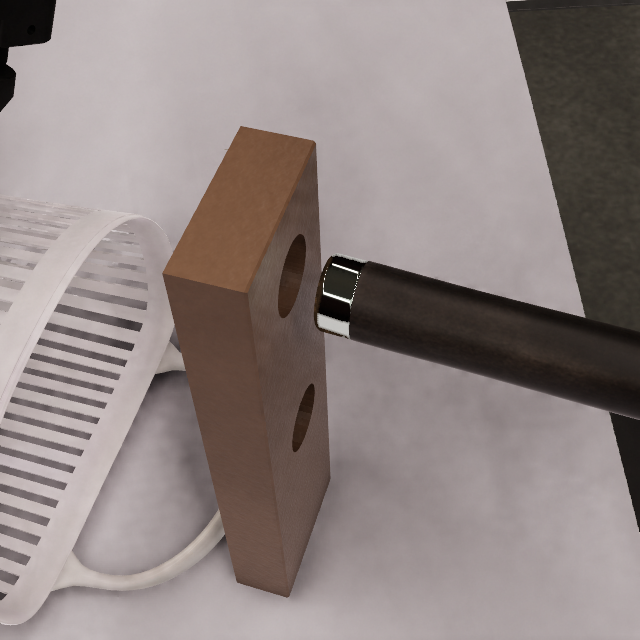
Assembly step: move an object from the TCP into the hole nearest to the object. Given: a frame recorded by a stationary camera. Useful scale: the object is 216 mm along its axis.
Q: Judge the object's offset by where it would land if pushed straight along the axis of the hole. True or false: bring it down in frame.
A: False
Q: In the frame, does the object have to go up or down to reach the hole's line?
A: It has to go up in the frame.
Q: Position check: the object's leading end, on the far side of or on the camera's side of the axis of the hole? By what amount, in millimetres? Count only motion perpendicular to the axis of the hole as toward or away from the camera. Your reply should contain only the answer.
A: far side, 0.5 mm
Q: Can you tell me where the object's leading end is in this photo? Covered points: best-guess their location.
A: (323, 290)
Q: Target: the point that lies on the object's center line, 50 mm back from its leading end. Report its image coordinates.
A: (535, 342)
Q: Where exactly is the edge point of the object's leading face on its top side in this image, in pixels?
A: (332, 251)
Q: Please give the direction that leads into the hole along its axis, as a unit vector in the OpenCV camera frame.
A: [-0.95, -0.23, 0.21]
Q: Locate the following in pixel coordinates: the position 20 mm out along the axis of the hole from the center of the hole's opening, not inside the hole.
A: (374, 295)
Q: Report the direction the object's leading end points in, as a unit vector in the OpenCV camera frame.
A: [-0.95, -0.24, 0.20]
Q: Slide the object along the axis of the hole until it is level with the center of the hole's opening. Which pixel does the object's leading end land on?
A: (291, 283)
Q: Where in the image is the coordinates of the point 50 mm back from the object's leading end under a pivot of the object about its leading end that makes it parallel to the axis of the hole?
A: (536, 340)
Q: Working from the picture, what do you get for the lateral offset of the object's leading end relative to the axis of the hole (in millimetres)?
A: 1.8 mm
